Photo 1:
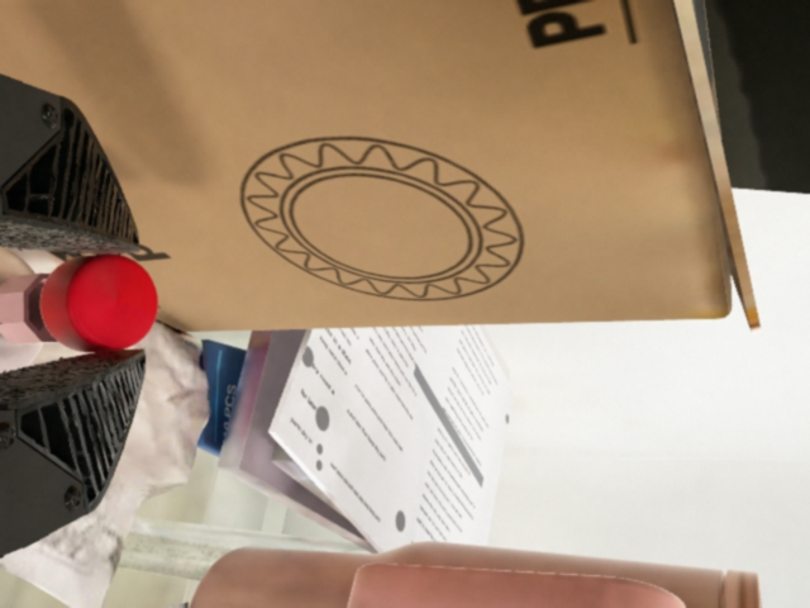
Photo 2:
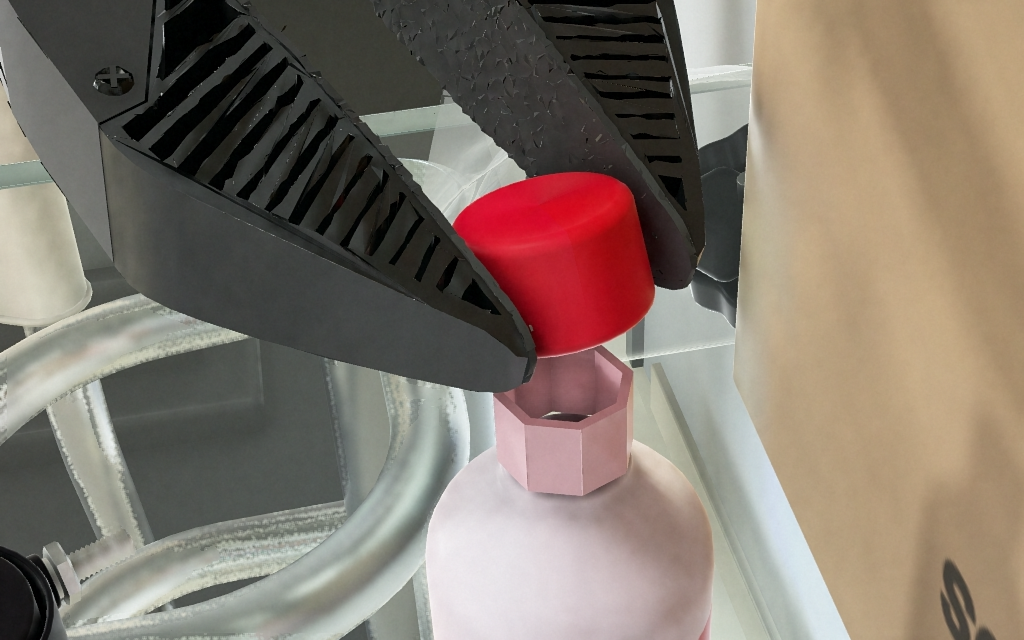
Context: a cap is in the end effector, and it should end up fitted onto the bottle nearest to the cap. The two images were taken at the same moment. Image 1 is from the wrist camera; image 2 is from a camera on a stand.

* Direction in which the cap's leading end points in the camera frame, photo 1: [-0.75, 0.04, 0.66]
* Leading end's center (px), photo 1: [86, 304]
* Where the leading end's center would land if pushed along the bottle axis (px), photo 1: [55, 307]
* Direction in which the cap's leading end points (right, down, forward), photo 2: [0.22, 0.88, 0.42]
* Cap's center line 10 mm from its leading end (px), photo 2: [548, 245]
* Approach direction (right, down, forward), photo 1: [-0.90, 0.06, 0.43]
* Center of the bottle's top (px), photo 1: [54, 307]
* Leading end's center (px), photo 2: [564, 316]
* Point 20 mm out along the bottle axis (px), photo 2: [560, 259]
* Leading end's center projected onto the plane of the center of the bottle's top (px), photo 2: [566, 383]
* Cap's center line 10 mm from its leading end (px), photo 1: [105, 302]
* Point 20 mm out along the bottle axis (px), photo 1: [111, 303]

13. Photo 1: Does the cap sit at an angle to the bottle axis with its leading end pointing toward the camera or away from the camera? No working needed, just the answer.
Away

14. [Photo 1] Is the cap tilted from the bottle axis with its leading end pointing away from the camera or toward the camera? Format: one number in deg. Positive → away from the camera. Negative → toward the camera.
15.6
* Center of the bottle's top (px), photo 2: [564, 382]
